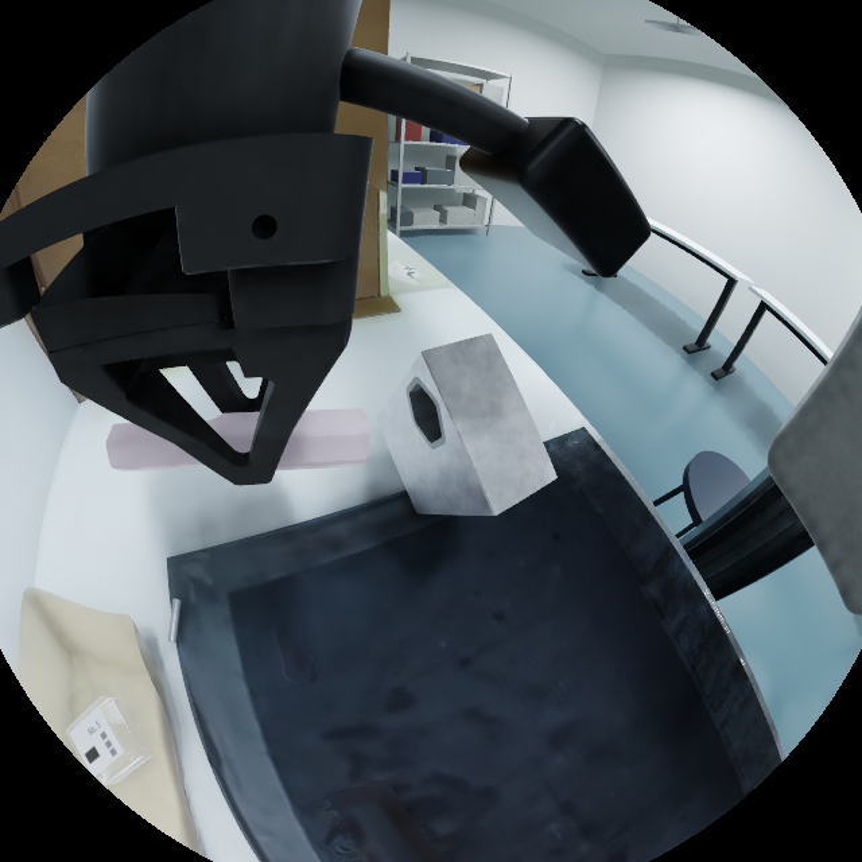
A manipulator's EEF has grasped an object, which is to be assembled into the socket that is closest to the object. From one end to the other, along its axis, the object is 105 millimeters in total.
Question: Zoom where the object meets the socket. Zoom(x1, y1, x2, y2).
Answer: zoom(200, 300, 510, 610)
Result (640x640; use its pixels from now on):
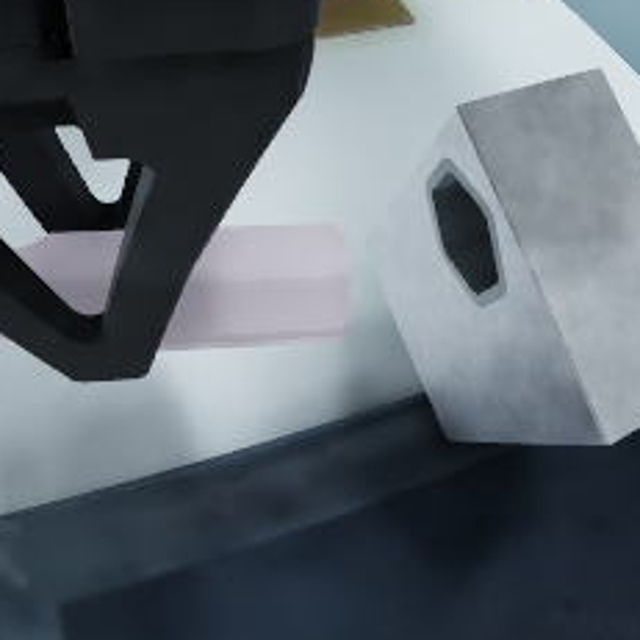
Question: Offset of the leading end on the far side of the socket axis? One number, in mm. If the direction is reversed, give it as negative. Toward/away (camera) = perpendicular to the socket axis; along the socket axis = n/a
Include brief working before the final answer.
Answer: Leading end at (341, 283), socket at (463, 234)
Gap along the axis ≈ 26.4 mm
Pushed straight in, it lands at (465, 236)
Its miss has a component of 1.2 px closer to the camera
Scale that way ≈ 1.96 px/mm
Offset = 1.2 / 1.96 = 0.6 mm
Answer: -0.6
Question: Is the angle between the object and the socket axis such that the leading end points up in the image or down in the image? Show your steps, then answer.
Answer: Leading end at (341, 283)
50 mm back along its center line: (73, 295)
If it were straight, that would be at (88, 383)
The difference has a component of 88.7 px up in the image
At about 5.69 px/mm, that's 88.7 / 5.69 = 15.6 mm
Its back end leans asin(15.6 / 50) = 18° that way, so its leading end points down in the image
Answer: Down
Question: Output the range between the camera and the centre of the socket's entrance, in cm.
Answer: 13.5 cm
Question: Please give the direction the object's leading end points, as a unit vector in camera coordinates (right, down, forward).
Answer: [0.94, -0.04, 0.35]
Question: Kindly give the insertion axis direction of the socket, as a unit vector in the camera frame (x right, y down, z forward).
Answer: [0.86, -0.34, 0.38]
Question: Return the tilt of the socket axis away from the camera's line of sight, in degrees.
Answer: 67°
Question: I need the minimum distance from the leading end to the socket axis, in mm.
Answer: 0.7 mm
